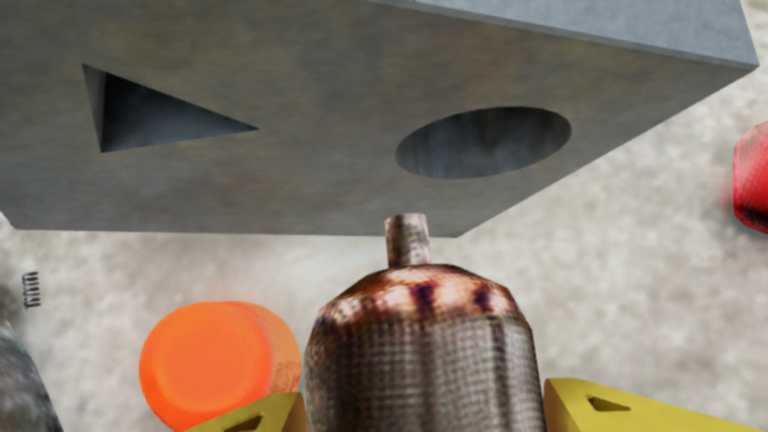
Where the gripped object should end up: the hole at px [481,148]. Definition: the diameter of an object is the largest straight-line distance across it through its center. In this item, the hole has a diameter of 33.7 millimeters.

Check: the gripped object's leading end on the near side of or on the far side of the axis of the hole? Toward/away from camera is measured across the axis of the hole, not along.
Near side
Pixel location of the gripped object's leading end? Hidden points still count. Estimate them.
[405, 219]
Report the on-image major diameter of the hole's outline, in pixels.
179 px
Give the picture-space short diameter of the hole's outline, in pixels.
67 px
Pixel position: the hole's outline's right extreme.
[570, 136]
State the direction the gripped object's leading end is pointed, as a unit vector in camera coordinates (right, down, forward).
[-0.07, -0.96, 0.29]
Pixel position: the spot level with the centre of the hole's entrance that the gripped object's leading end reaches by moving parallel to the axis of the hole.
[396, 125]
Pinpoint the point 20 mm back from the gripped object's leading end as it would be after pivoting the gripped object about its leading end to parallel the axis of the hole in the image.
[417, 343]
